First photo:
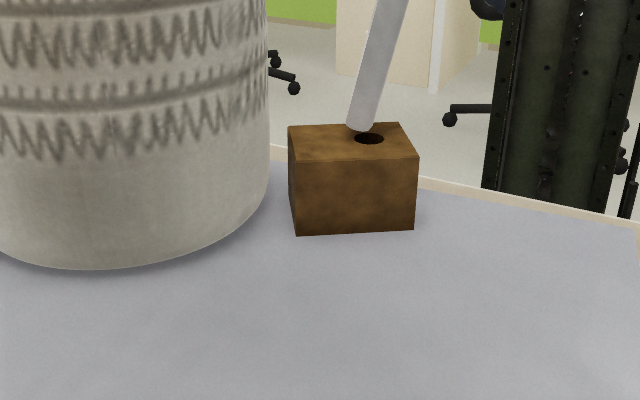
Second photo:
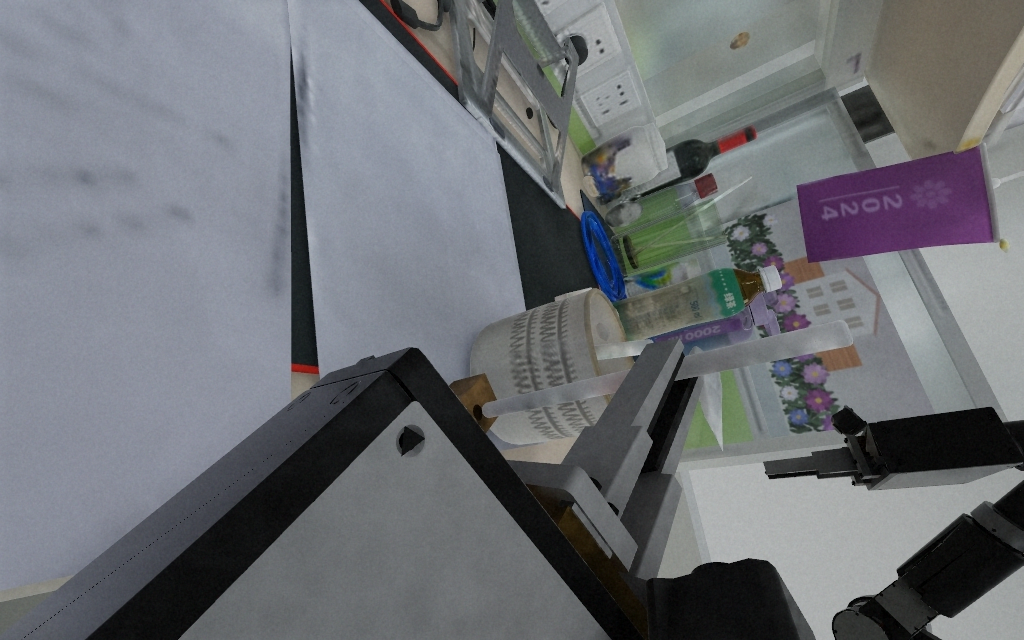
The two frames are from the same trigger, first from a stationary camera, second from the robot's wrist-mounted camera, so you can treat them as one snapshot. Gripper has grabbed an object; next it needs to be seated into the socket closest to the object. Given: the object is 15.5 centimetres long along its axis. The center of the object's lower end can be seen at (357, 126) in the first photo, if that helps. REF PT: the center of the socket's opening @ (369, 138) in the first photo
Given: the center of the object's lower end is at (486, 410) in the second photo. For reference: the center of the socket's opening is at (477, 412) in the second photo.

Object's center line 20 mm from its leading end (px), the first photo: (376, 59)
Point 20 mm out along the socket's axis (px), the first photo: (372, 68)
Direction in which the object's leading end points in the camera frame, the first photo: [-0.22, 0.83, 0.51]
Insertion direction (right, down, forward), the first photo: [-0.01, 0.88, 0.47]
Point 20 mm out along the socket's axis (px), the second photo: (510, 405)
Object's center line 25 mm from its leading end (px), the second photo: (521, 403)
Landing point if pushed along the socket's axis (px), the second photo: (481, 411)
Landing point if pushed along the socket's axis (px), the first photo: (356, 137)
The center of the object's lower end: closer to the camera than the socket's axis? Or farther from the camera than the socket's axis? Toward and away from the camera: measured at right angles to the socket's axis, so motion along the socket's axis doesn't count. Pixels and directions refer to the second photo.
Farther
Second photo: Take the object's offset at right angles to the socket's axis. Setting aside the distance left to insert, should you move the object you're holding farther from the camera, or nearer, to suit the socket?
Nearer
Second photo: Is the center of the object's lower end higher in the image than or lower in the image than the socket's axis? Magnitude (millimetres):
0.0 mm
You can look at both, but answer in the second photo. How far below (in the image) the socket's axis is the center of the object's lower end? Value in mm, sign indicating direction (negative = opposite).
0.0
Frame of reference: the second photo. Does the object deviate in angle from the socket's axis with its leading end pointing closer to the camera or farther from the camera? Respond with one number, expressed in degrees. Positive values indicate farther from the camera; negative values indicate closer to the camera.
12.9
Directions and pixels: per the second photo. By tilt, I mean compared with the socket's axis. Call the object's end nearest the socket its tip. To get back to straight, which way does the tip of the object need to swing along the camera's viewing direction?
Toward the camera
